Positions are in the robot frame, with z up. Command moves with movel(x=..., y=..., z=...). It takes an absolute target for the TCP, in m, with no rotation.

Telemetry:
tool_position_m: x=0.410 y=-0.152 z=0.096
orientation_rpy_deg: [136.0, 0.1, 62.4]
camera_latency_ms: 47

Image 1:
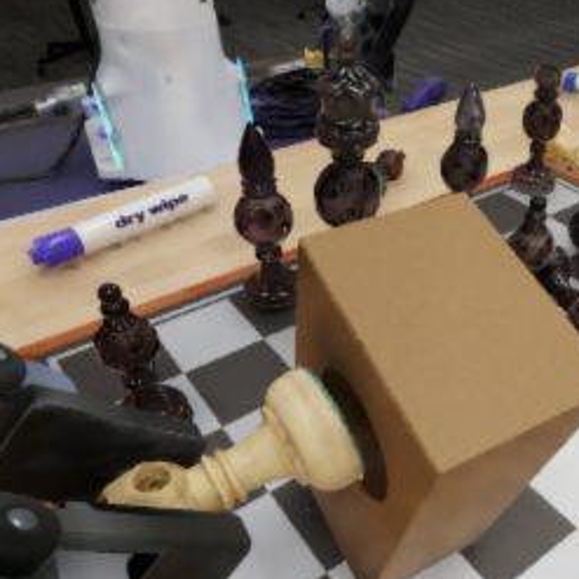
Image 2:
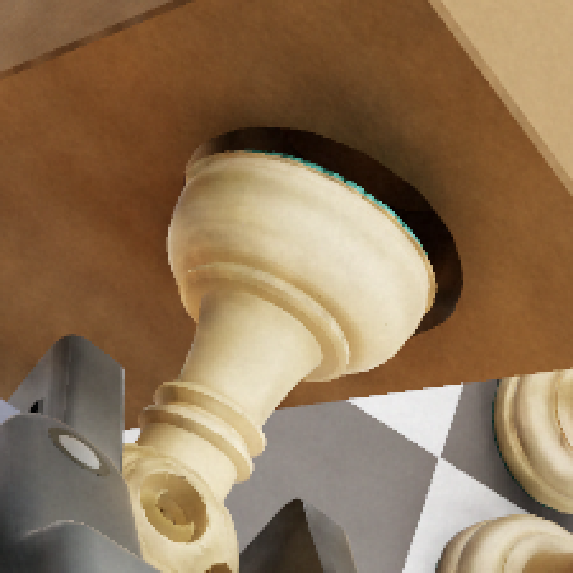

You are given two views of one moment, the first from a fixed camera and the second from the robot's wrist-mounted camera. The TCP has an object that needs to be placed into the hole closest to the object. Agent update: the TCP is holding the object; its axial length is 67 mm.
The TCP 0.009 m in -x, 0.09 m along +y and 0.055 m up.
movel(x=0.401, y=-0.062, z=0.151)
